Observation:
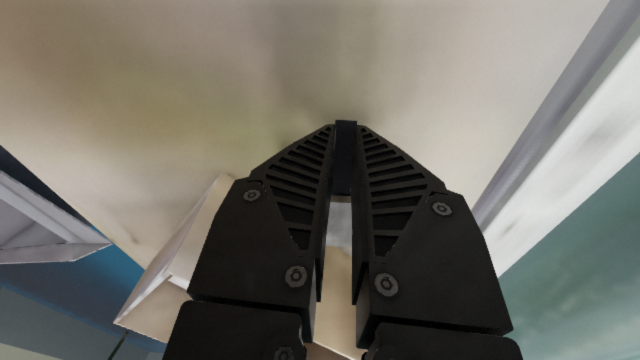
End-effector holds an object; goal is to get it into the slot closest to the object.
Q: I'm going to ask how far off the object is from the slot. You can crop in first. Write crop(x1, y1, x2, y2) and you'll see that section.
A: crop(300, 130, 400, 230)
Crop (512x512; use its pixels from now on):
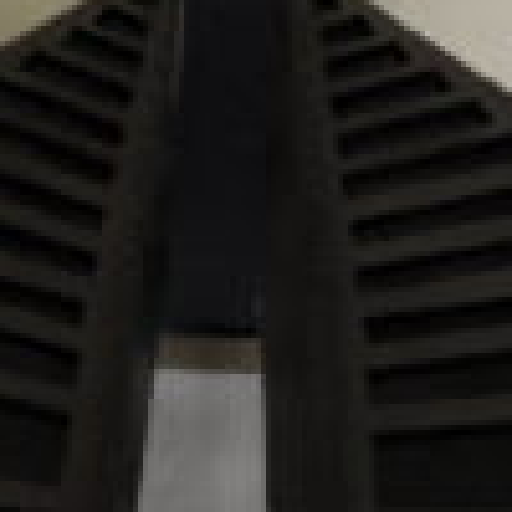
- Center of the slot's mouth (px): (207, 327)
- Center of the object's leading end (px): (209, 320)
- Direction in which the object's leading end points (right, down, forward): [-0.02, 0.90, 0.43]
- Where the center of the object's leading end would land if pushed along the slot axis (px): (209, 329)
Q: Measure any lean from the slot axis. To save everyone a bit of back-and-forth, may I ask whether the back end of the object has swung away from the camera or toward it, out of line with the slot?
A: Away
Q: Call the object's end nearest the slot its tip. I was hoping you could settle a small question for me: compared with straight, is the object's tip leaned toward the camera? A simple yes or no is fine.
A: Yes
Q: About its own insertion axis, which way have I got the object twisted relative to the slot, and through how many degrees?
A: Clockwise, through 10.6 degrees.
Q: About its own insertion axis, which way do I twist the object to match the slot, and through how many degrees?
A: Counterclockwise, through 10.6 degrees.
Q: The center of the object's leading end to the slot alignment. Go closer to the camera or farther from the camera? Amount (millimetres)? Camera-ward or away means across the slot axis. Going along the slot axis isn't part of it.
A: 0 mm
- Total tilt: 14.5°
